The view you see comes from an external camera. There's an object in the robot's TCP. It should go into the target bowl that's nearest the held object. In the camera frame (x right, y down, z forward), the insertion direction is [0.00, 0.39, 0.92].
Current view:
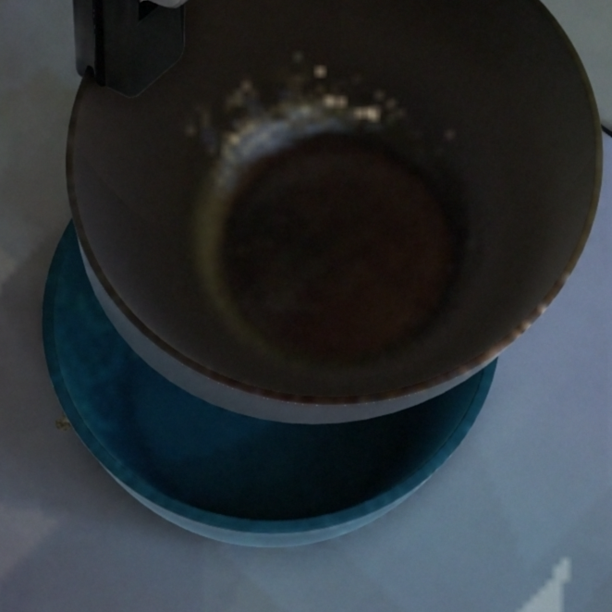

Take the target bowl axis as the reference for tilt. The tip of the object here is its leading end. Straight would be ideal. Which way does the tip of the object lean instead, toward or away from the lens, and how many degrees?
Away from the lens, 4°

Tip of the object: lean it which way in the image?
Left

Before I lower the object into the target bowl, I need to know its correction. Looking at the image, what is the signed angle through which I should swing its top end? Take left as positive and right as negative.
-3°

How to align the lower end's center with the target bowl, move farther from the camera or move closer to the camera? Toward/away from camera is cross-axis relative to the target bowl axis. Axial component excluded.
Closer

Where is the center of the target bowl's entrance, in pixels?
[271, 310]

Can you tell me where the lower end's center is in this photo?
[335, 251]

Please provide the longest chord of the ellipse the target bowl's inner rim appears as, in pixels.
434

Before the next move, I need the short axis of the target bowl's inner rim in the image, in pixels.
395

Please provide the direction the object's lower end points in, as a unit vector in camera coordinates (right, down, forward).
[0.06, 0.32, 0.95]

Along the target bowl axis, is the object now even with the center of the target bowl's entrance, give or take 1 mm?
No

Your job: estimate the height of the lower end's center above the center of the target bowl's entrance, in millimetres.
15.0

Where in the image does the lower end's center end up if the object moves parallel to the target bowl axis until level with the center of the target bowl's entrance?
[332, 276]
